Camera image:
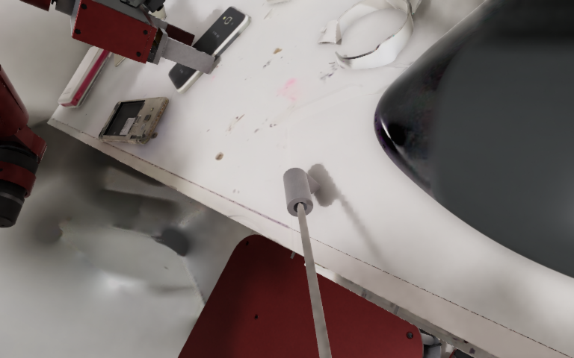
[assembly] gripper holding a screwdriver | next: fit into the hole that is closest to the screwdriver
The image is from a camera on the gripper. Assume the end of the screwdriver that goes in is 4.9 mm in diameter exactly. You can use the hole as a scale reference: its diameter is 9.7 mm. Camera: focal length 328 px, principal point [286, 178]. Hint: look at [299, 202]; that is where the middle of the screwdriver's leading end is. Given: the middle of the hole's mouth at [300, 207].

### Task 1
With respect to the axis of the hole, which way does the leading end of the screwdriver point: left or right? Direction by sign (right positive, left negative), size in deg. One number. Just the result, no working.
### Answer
1

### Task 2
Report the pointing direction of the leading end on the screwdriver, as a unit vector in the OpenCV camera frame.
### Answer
[-0.07, -0.56, 0.83]

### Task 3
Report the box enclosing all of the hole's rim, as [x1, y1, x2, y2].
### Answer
[293, 202, 307, 212]

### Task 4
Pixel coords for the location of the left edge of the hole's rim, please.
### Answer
[293, 208]

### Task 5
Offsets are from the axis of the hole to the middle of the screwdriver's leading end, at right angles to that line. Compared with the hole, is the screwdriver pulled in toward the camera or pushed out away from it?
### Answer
Pulled in

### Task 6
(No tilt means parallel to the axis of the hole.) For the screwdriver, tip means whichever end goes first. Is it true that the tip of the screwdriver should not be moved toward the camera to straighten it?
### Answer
No

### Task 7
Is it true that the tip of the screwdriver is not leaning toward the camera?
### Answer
Yes

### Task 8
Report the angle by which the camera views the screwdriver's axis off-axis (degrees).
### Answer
39

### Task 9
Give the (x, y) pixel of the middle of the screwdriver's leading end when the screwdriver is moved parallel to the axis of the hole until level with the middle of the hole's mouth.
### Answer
[298, 197]

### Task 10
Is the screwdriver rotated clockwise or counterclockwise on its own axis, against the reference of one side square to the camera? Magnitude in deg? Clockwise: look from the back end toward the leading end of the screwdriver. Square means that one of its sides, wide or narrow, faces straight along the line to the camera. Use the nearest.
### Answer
Can't tell exactly from this view: probably between 49° clockwise and 4° clockwise. A closer look or another angle would help.

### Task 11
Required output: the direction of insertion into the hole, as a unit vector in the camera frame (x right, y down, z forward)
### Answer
[-0.09, -0.59, 0.80]

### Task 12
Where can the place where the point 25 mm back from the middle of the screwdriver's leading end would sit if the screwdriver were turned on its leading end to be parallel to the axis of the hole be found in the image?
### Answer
[304, 229]

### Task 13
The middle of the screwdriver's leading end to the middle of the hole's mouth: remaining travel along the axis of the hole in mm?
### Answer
5.8 mm

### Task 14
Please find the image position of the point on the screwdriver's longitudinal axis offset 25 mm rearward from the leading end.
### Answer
[303, 228]
